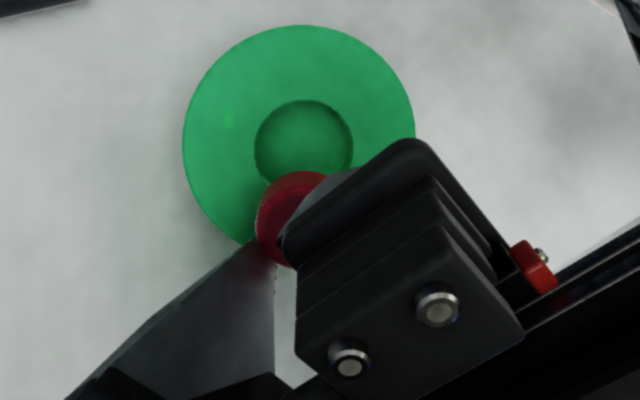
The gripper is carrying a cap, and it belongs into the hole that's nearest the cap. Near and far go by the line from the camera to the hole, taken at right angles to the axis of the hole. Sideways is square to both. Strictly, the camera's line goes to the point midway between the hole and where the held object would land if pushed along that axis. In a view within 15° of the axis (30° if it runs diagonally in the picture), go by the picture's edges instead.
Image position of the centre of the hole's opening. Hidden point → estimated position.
(304, 151)

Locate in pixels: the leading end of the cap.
(305, 213)

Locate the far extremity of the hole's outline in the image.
(327, 192)

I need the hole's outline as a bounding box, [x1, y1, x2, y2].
[253, 99, 353, 199]

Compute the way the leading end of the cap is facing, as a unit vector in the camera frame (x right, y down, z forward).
[0.00, -0.46, 0.89]

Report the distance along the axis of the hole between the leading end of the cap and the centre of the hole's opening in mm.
Can't tell exactly when looking along the axis: about 1 to 17 mm. A look from the side would settle it.

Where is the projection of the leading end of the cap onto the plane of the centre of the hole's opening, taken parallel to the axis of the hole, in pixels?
(301, 206)

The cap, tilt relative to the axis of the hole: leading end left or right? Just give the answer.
right

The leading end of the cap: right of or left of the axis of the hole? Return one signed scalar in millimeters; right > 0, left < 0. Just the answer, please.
-10.1

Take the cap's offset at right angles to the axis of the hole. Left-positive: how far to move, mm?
-10.1 mm

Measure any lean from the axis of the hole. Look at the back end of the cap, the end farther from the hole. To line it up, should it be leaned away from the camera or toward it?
Toward it

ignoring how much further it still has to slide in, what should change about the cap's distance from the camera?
make it closer

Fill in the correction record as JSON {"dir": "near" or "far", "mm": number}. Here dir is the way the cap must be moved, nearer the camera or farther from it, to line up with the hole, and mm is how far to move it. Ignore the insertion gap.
{"dir": "near", "mm": 16.5}
